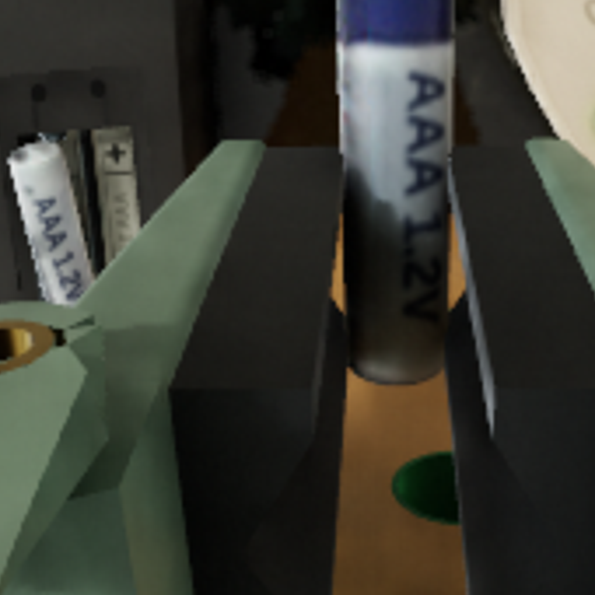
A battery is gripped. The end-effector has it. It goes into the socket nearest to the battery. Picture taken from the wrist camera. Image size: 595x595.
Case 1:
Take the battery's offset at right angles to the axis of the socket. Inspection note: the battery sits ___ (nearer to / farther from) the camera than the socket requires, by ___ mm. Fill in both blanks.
Farther from, 2 mm

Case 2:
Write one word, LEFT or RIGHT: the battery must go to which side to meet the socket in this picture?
RIGHT
